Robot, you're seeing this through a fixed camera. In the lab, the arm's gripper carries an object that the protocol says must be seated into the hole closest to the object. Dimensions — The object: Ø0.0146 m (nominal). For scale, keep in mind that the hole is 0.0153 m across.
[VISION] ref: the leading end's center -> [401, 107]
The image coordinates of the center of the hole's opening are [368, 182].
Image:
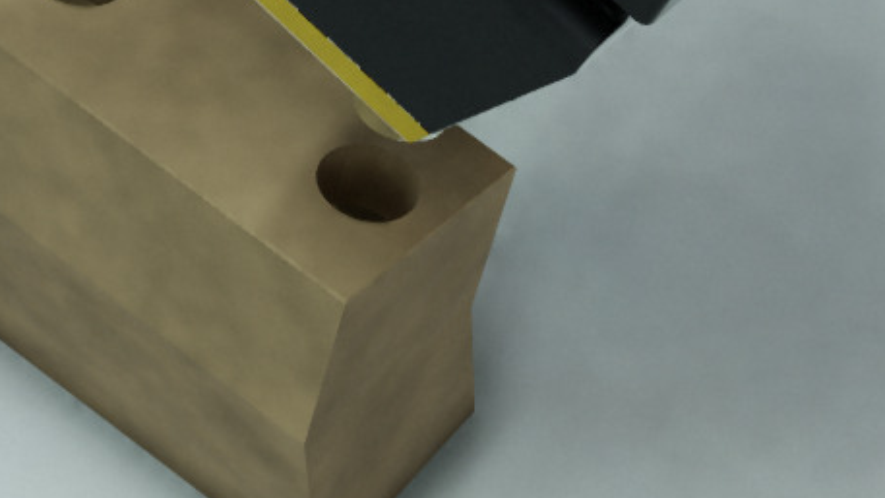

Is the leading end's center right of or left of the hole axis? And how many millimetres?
right, 1.6 mm
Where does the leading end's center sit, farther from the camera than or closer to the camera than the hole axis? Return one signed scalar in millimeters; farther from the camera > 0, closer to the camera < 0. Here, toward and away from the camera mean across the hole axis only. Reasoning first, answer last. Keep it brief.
Leading end at [401, 107], hole at [368, 182]
Gap along the axis ≈ 9.0 mm
Pushed straight in, it lands at [389, 150]
Its miss has a component of 37.2 px farther from the camera
Scale that way ≈ 4.9 px/mm
Offset = 37.2 / 4.9 = 7.6 mm
Final answer: +7.6
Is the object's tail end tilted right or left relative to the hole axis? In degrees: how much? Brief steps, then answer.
Leading end at [401, 107]
10 mm back along its center line: [416, 58]
If it were straight, that would be at [416, 59]
The difference has a component of 0.4 px right
At about 7.04 px/mm, that's 0.4 / 7.04 = 0.1 mm
Its tail end leans asin(0.1 / 10) = 1° that way, so its leading end points left
Final answer: right, 1°
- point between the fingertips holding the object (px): [394, 47]
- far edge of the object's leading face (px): [411, 74]
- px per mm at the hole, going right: 7.0
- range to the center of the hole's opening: 65.8 cm
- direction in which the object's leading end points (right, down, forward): [-0.21, 0.67, 0.71]
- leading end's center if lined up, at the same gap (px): [380, 140]
